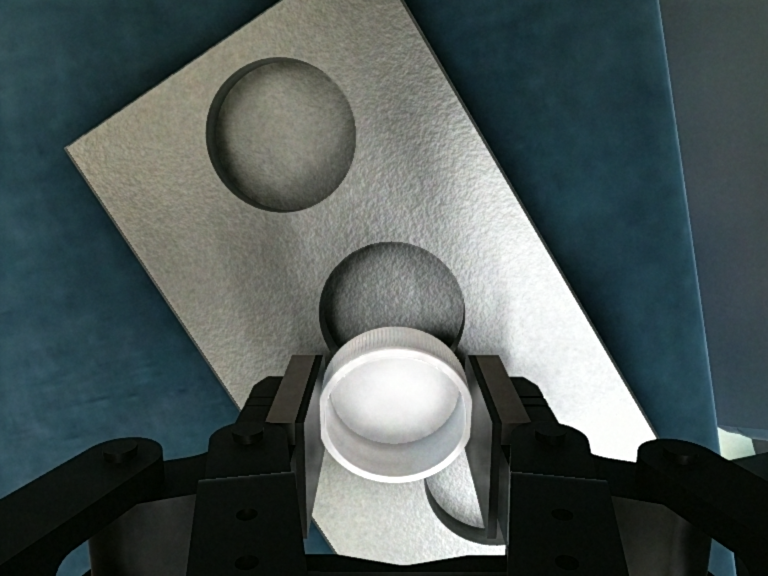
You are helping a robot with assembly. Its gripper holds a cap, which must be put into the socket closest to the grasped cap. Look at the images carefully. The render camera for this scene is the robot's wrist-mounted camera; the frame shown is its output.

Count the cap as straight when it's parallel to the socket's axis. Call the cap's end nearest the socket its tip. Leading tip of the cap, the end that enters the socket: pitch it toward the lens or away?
Away
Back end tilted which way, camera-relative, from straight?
Away from the camera.
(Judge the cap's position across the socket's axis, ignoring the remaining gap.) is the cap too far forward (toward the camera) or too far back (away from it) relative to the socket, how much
too far back, 14.8 mm
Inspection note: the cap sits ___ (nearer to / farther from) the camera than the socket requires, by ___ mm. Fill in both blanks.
Farther from, 14.8 mm
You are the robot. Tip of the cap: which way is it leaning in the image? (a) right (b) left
b
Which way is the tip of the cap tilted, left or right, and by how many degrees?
Left, 6 degrees
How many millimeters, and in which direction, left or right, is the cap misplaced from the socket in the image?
3.6 mm, right
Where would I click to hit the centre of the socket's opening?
(391, 314)
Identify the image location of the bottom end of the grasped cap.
(394, 386)
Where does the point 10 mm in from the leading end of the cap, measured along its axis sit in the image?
(395, 410)
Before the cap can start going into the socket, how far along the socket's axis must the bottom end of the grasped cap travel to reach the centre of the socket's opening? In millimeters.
Hard to tell from nearly end-on: probably 0 to 7 mm. A look from the side would settle it.
